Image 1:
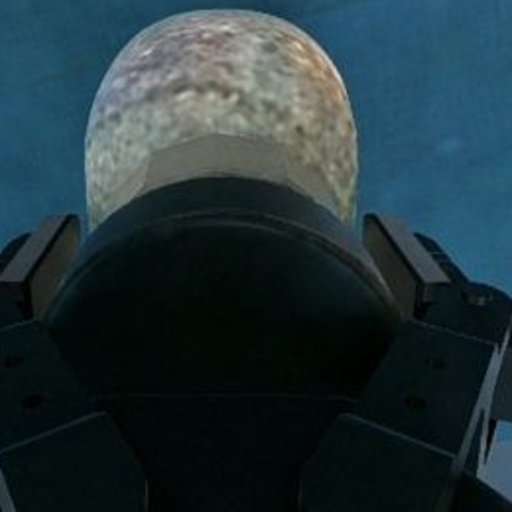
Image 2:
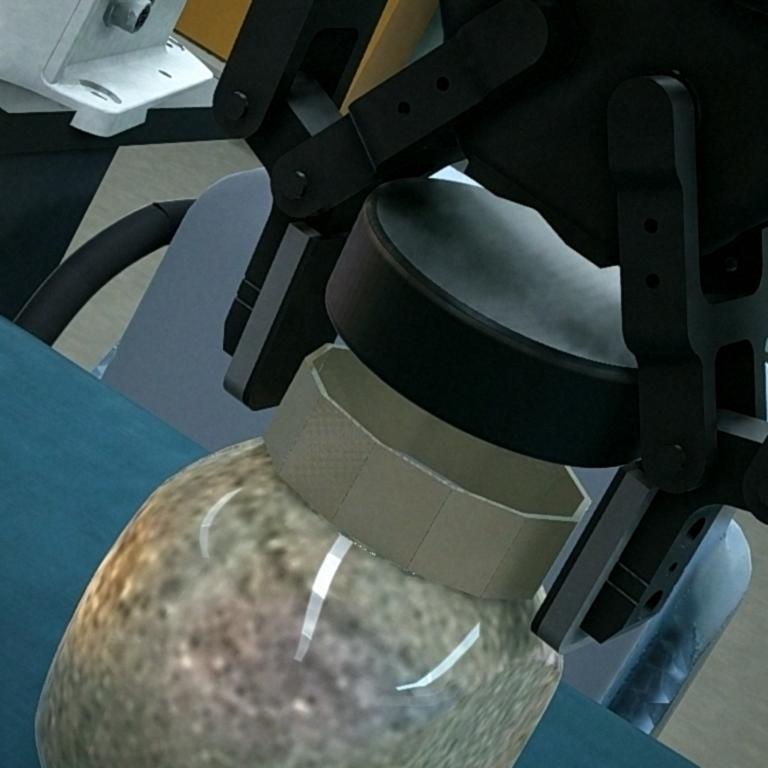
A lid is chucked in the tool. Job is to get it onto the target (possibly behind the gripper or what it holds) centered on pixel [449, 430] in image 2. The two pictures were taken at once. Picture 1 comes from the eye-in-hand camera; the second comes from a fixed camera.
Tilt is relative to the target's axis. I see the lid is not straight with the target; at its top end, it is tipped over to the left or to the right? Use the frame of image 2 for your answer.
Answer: It is tipped to the left.
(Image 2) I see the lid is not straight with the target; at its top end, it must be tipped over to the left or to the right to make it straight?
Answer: It must be tipped to the right.
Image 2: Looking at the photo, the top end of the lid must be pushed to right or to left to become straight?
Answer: right
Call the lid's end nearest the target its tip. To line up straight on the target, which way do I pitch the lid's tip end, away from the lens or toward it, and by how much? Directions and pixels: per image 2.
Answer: Toward the lens, 7.7°
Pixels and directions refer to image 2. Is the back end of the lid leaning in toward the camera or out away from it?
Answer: toward
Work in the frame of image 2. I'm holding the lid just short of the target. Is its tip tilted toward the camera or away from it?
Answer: Away from the camera.
